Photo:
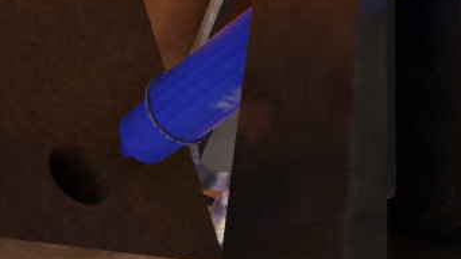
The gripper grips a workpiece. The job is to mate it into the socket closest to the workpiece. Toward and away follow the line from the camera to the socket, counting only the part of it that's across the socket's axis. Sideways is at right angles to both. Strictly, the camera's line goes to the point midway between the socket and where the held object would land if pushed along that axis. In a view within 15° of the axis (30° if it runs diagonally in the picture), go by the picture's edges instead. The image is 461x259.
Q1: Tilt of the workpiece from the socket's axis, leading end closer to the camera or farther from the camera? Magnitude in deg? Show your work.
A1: If it were straight, the workpiece would be seen about 54° from end-on
It's seen about 39° from end-on
Its rear end leans 54 - 39 = 15° closer to the camera, so its leading end points farther from the camera
Answer: Farther, 15 degrees
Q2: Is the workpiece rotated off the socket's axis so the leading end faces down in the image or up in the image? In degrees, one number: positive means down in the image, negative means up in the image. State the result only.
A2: -3
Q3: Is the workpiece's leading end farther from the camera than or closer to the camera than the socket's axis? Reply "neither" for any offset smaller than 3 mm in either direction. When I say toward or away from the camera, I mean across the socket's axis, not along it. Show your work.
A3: Leading end at (124, 152), socket at (80, 173)
Gap along the axis ≈ 4.8 mm
Pushed straight in, it lands at (109, 165)
Its miss has a component of 26.9 px farther from the camera
Scale that way ≈ 3.21 px/mm
Offset = 26.9 / 3.21 = 8.4 mm
Answer: Farther
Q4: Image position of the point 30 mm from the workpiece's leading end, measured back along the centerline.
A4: (210, 88)
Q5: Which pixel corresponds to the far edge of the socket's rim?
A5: (97, 158)
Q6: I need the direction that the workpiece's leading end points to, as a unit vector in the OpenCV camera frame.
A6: [-0.69, 0.47, 0.55]
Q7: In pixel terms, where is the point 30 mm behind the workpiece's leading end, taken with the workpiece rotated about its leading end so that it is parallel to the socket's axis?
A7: (222, 63)
